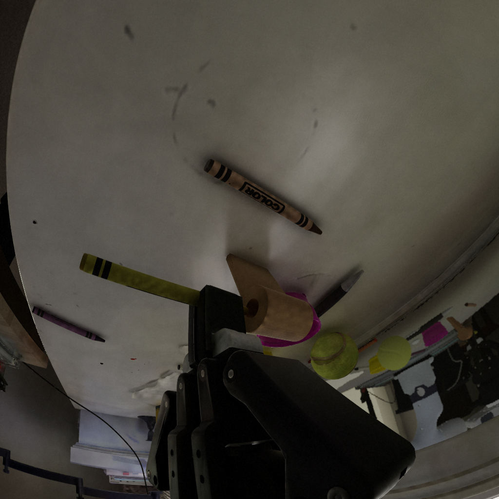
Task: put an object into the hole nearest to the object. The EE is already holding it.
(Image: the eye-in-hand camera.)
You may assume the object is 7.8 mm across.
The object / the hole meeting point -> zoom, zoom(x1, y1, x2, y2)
zoom(210, 260, 310, 360)
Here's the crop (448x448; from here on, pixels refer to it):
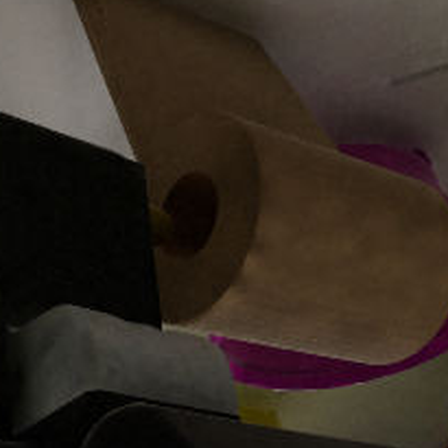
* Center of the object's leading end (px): (163, 230)
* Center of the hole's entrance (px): (187, 216)
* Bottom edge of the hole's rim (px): (174, 261)
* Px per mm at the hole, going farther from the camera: 4.9
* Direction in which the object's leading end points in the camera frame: [0.78, 0.33, 0.53]
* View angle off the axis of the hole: 54°
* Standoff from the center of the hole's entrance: 1.0 mm
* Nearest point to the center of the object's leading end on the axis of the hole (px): (181, 214)
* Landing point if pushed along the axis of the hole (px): (170, 232)

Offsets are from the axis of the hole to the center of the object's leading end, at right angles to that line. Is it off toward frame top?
No

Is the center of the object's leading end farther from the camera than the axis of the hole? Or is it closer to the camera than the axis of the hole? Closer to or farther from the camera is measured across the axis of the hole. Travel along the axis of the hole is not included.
Farther

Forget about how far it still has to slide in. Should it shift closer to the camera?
Yes

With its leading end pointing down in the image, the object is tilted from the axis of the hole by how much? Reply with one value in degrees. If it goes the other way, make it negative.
-1
